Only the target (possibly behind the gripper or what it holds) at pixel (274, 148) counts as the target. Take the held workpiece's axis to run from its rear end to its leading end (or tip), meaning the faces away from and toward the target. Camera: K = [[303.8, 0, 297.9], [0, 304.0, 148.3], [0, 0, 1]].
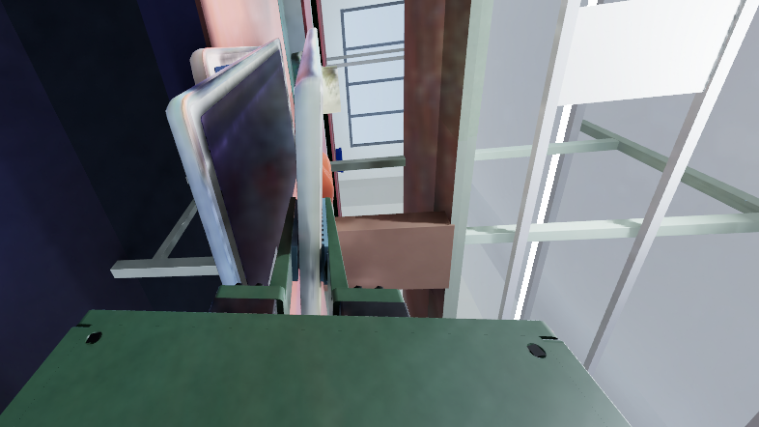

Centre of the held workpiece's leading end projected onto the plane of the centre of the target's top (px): (271, 146)

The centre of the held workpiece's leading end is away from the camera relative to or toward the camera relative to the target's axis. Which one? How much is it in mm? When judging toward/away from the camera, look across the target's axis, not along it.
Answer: Hard to tell from this view: somewhere between 23.0 mm toward and 4.0 mm toward. I'd look again from closer, or from another side.

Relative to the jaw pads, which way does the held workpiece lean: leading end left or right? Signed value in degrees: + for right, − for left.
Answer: -90

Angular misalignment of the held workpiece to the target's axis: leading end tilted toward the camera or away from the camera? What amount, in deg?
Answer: Toward, 5°

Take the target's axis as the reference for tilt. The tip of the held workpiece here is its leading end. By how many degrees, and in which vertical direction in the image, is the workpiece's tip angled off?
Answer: 5° up
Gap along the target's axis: 33.1 mm
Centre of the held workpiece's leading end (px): (305, 143)
